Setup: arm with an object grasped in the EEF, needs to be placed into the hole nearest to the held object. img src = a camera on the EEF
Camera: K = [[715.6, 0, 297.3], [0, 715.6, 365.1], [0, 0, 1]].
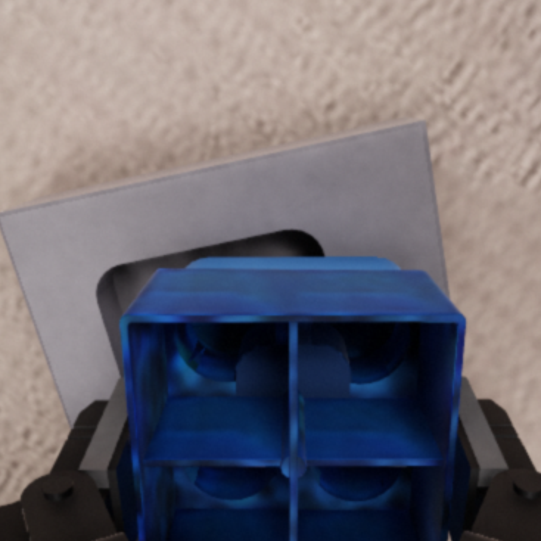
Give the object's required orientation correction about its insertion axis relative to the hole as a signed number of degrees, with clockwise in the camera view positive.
-12°
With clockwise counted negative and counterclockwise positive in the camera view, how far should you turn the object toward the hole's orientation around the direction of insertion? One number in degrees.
+12°
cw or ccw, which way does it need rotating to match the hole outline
ccw
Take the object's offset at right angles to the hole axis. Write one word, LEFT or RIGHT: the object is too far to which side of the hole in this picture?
RIGHT
